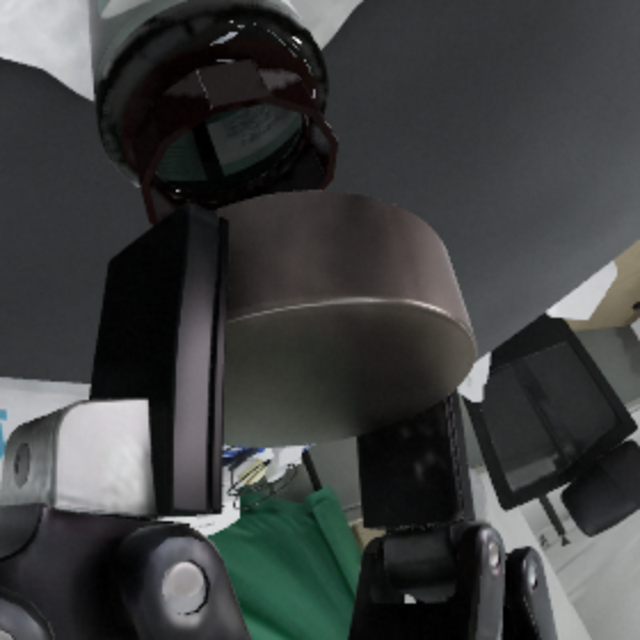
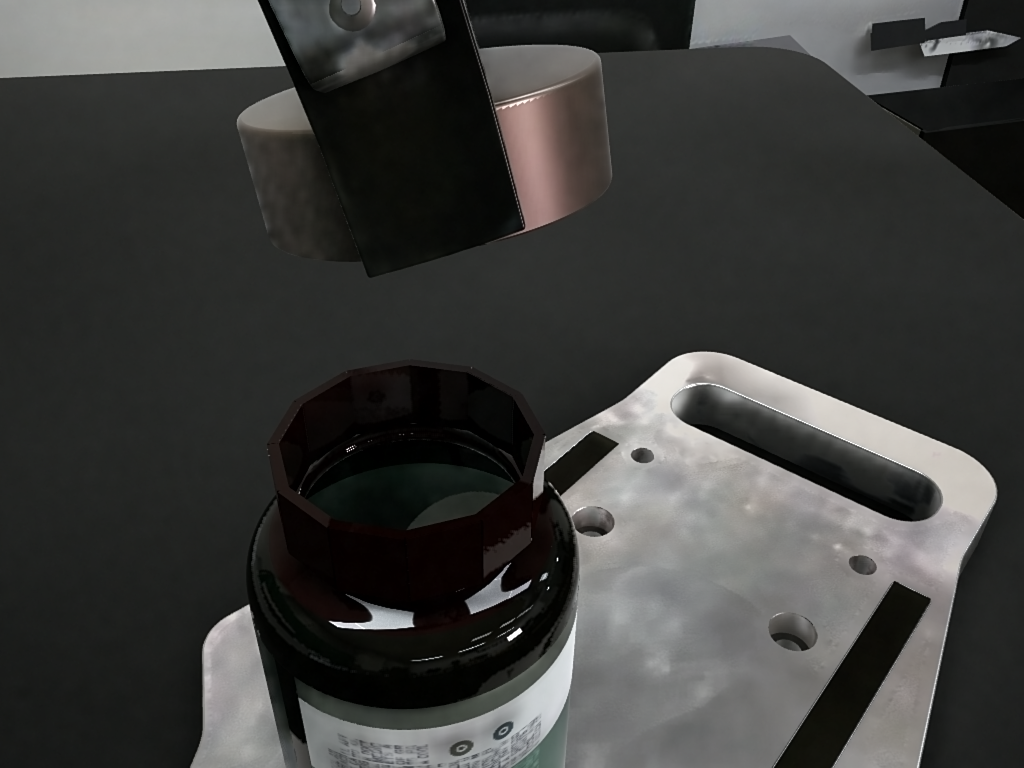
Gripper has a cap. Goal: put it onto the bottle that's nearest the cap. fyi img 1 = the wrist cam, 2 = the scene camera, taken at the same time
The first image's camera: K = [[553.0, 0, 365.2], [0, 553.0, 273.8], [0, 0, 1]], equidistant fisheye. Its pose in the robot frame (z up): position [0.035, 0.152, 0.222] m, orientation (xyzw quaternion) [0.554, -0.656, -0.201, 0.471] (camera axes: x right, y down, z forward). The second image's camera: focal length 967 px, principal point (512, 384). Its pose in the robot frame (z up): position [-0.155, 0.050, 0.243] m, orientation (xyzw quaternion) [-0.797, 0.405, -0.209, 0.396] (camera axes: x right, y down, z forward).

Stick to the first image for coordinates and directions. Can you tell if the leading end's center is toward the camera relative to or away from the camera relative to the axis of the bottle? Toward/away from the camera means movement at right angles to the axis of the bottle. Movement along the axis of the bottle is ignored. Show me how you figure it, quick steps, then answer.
The first image: leading end at (296, 299), bottle at (242, 181)
The second image: leading end at (440, 198), bottle at (407, 438)
Let g be the gap along the axis, d the offset away from the first image's camera, and s the offset to the right in the first image
s ≈ 1.1 mm
In the first image it looks 22.3 mm out along the axis: 0.74 g + 0.67 d = 22.3
In the second image it looks 37.4 mm out along the axis: 0.77 g - 0.52 d - 0.37 s = 37.4
Solving: g = 41.0 mm, d = -12.0 mm
=> toward
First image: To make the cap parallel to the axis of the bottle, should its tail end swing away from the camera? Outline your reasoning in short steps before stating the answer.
Leading end at (296, 299)
10 mm back along its center line: (303, 350)
If it were straight, that would be at (316, 348)
The difference has a component of 1.8 px toward the camera
At about 2.43 px/mm, that's 1.8 / 2.43 = 0.7 mm
Its tail end leans asin(0.7 / 10) = 4° that way, so its leading end points away from the camera
=> yes
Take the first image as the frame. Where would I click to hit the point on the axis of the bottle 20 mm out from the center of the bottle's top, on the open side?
(268, 246)
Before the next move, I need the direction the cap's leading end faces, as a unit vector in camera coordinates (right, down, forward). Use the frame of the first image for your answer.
[-0.18, -0.81, 0.56]
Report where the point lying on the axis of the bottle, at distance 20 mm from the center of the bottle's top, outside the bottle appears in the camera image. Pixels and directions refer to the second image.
(400, 344)
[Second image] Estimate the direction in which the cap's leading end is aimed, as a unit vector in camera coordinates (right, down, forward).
[0.15, 0.88, 0.45]
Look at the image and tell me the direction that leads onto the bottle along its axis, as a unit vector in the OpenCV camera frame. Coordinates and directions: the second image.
[-0.01, 0.80, 0.60]
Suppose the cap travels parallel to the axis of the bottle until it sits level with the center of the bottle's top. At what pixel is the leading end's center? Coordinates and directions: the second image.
(447, 404)
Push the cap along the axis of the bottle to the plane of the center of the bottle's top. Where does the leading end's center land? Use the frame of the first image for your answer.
(234, 145)
